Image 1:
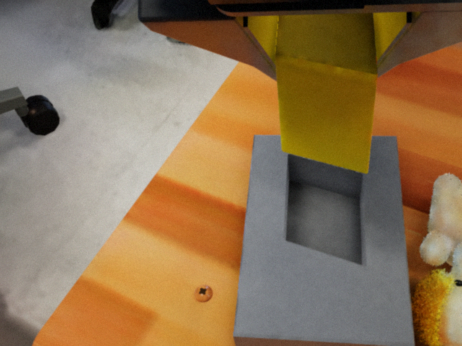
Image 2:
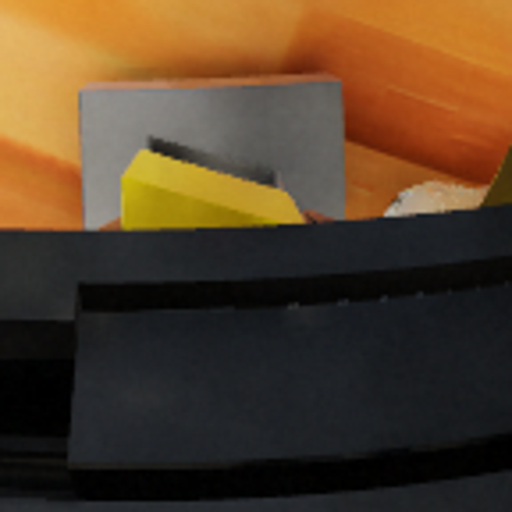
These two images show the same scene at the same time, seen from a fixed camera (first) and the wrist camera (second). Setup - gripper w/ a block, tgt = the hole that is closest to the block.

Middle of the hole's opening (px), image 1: (324, 205)
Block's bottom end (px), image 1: (324, 119)
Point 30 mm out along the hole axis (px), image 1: (325, 158)
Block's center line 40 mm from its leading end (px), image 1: (325, 20)
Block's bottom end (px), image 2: (217, 272)
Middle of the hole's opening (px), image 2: (217, 241)
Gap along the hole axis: 44.3 mm
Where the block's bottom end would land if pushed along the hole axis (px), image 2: (212, 220)
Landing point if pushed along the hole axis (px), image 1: (321, 194)

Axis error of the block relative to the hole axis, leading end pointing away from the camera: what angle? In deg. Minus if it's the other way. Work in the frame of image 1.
-3

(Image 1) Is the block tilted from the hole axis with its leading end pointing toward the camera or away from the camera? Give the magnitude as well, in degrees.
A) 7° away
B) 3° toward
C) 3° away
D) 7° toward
B

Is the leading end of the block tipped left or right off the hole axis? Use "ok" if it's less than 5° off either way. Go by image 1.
ok

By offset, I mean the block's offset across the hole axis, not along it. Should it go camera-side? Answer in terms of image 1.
Yes.

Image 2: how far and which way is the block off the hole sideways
1.2 mm left

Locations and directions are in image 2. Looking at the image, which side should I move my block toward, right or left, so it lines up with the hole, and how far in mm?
Right, 1.2 mm
